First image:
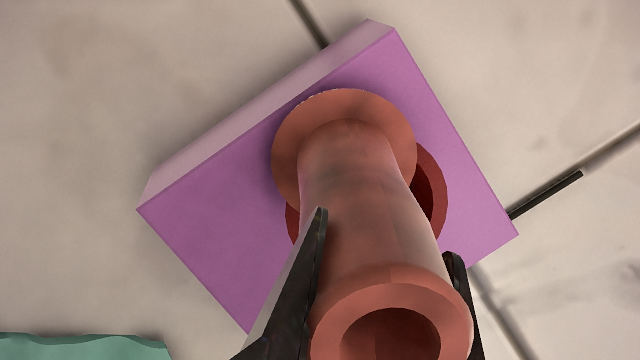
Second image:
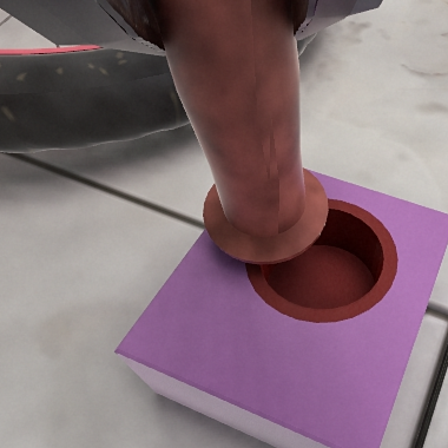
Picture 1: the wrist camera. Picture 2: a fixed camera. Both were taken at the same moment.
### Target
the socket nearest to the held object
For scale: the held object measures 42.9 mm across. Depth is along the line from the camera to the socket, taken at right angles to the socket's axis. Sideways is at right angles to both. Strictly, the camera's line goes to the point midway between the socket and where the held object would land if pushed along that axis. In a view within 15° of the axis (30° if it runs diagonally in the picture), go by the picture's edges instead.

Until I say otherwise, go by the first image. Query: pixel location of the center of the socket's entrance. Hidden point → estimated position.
(367, 209)
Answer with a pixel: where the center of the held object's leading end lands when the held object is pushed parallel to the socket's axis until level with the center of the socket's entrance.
(339, 149)
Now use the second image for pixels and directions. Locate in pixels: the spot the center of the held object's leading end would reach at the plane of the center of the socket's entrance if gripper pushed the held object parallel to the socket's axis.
(269, 227)
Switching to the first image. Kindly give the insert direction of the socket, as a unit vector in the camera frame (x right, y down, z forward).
[-0.12, -0.33, 0.94]
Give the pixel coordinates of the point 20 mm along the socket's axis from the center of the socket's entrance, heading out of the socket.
(381, 235)
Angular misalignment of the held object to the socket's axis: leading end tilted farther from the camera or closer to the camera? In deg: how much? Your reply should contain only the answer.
closer, 2.0 degrees
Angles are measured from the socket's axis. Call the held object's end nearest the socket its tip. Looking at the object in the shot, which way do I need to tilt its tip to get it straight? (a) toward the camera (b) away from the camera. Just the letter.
b
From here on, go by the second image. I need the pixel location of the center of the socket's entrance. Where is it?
(321, 254)
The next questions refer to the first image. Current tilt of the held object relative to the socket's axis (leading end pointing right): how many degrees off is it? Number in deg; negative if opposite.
5.8
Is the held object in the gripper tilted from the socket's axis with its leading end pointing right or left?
right
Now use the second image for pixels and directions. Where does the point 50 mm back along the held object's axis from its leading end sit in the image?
(241, 92)
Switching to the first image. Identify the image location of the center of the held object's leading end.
(343, 156)
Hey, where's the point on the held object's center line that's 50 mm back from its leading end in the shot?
(363, 240)
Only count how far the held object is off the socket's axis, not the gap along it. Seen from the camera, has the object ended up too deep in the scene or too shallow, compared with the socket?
Too shallow
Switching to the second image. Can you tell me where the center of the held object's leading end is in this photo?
(267, 212)
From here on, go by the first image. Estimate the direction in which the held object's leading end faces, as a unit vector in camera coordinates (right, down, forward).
[-0.05, -0.40, 0.91]
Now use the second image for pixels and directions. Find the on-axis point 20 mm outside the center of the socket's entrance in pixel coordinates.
(322, 217)
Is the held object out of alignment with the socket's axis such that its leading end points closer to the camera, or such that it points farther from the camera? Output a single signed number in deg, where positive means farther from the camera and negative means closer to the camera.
5.9
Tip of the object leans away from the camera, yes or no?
Yes
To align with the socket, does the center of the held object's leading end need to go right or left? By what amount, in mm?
right, 18 mm
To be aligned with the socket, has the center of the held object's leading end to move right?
yes
